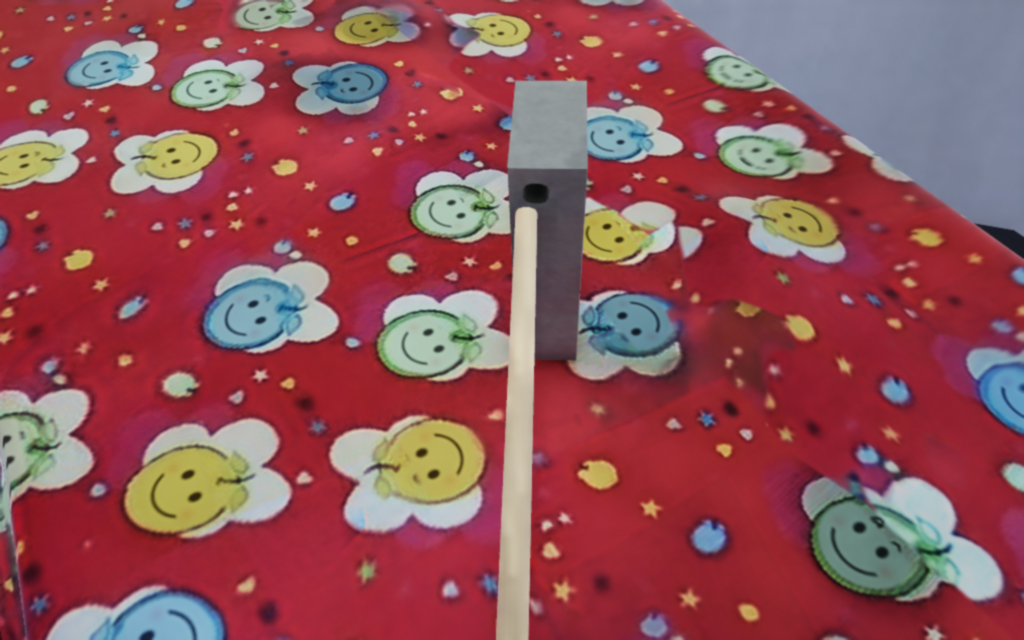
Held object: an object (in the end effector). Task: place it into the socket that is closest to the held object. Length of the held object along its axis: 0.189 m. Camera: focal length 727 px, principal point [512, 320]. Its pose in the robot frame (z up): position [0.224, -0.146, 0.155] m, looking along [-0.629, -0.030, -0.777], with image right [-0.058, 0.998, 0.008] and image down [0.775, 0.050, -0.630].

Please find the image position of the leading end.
[526, 213]

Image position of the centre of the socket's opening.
[535, 193]

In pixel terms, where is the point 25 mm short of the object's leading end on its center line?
[523, 300]

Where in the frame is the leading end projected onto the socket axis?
[534, 224]

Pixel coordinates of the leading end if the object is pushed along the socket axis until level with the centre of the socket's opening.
[528, 183]

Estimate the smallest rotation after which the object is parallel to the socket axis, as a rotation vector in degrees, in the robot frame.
[0, 1, -1]

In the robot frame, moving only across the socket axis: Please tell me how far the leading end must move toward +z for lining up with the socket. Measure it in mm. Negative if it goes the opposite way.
-3.0

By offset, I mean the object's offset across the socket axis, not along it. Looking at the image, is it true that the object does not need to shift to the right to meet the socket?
No

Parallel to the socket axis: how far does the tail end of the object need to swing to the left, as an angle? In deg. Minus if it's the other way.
1

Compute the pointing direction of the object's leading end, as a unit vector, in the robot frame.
[-1.00, -0.02, -0.02]

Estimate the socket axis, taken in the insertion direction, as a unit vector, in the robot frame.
[-1.00, 0.00, 0.00]

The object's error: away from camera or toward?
Toward the camera.

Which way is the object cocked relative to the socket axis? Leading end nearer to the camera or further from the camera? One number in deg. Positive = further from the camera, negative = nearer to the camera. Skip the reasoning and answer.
1

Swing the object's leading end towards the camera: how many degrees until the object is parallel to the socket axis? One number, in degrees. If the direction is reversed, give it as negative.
1
